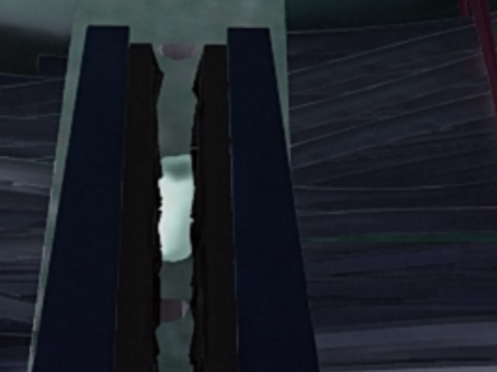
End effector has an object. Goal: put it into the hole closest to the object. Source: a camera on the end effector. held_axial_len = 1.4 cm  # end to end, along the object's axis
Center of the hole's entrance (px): (164, 310)
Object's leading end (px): (172, 261)
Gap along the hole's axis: 7.8 mm
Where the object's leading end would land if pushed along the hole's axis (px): (175, 311)
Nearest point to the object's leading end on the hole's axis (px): (161, 260)
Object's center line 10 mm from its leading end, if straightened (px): (168, 191)
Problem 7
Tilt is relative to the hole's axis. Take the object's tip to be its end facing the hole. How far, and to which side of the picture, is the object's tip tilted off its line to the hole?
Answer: 4° to the left
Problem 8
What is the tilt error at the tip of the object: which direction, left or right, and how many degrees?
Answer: Left, 4°
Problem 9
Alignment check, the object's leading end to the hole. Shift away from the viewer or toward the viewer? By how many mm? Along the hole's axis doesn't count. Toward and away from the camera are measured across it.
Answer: 0.2 mm away
